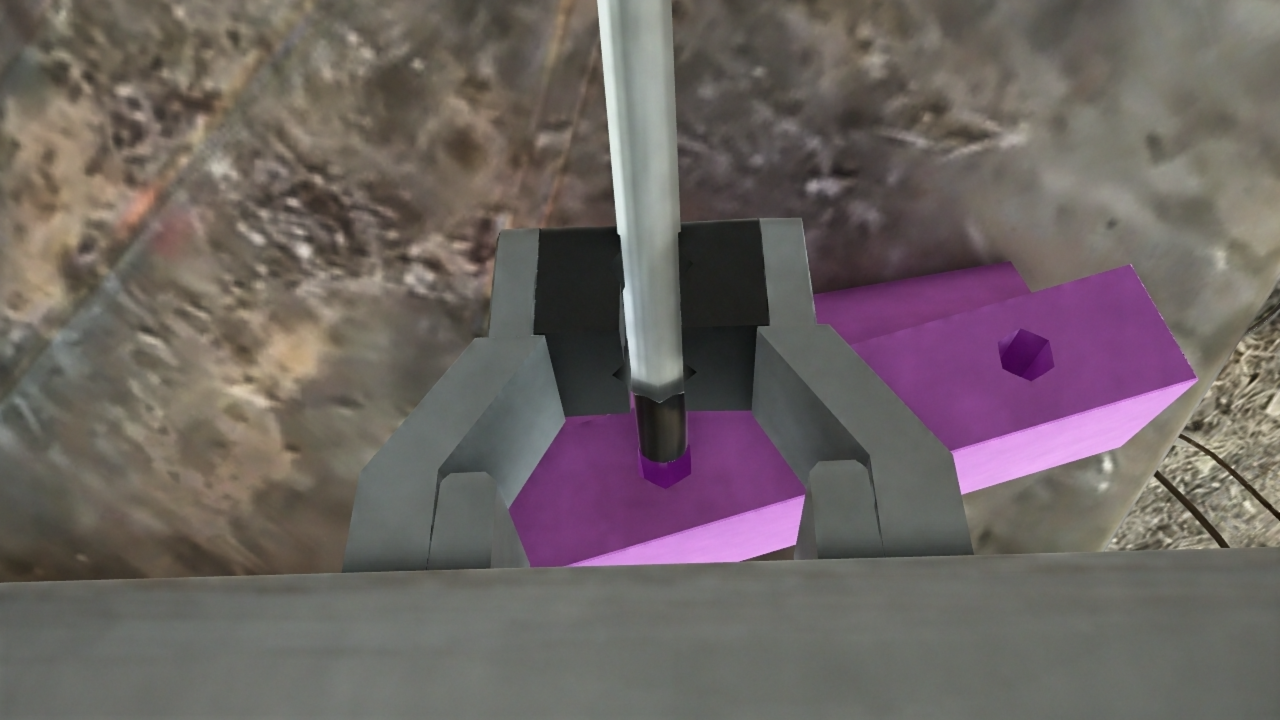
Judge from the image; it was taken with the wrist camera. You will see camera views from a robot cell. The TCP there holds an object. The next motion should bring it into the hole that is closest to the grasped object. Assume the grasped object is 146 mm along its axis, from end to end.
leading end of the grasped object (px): [663, 451]
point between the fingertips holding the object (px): [652, 248]
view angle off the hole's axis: 19 degrees
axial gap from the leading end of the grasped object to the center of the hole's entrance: 26.6 mm
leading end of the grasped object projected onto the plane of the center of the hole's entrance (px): [669, 503]
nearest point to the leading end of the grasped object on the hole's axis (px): [657, 401]
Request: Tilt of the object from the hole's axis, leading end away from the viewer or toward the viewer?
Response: toward
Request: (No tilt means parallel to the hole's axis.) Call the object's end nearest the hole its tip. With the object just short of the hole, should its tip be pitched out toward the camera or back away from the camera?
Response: Back away from the camera
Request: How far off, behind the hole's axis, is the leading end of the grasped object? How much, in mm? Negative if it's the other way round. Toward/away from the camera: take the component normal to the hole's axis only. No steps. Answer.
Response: -7.6
